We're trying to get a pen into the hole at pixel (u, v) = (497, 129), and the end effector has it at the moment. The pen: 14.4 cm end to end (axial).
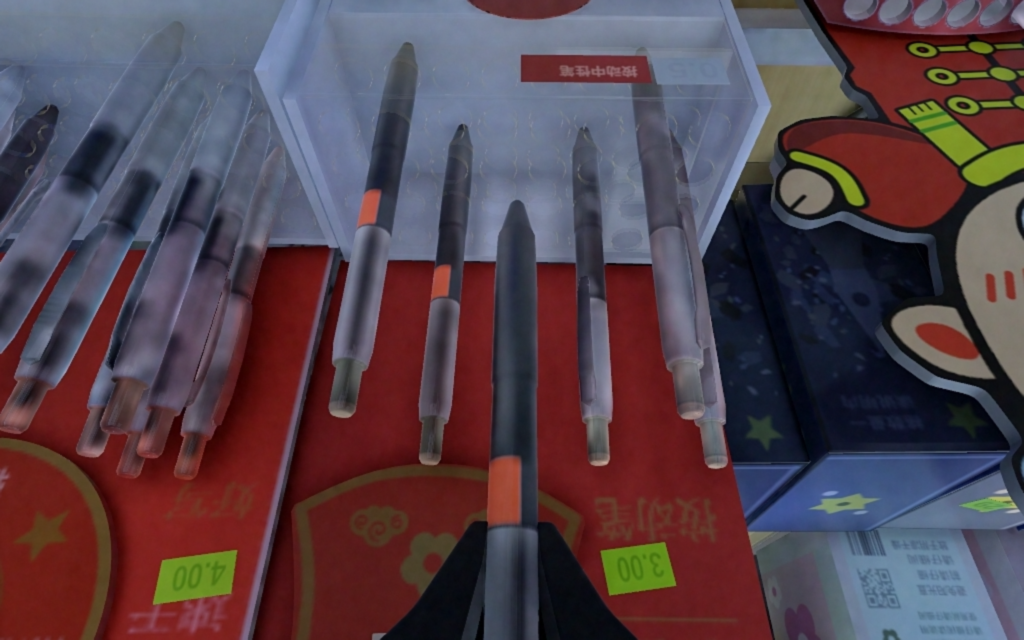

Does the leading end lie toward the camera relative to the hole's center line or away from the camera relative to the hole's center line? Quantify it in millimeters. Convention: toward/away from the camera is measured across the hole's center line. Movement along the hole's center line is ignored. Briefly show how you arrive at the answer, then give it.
Leading end at (517, 202), hole at (497, 129)
Gap along the axis ≈ 36.6 mm
Pushed straight in, it lands at (518, 121)
Its miss has a component of 8.4 px toward the camera
Scale that way ≈ 2.63 px/mm
Offset = 8.4 / 2.63 = 3.2 mm
=> Toward, 3.2 mm
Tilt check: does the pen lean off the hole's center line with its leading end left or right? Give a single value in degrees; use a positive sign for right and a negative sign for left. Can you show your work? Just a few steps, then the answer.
Leading end at (517, 202)
50 mm back along its center line: (514, 354)
If it were straight, that would be at (515, 354)
The difference has a component of 0.4 px left
At about 4.28 px/mm, that's 0.4 / 4.28 = 0.1 mm
Its tail end leans asin(0.1 / 50) = 0° that way
=> 0
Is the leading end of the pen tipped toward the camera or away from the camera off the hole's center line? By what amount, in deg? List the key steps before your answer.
If it were straight, the pen would be seen about 44° from end-on
It's seen about 44° from end-on
Its tail end leans 44 - 44 = 0°
=> 0°
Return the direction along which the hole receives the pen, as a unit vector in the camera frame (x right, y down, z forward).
[0.01, -0.83, 0.56]
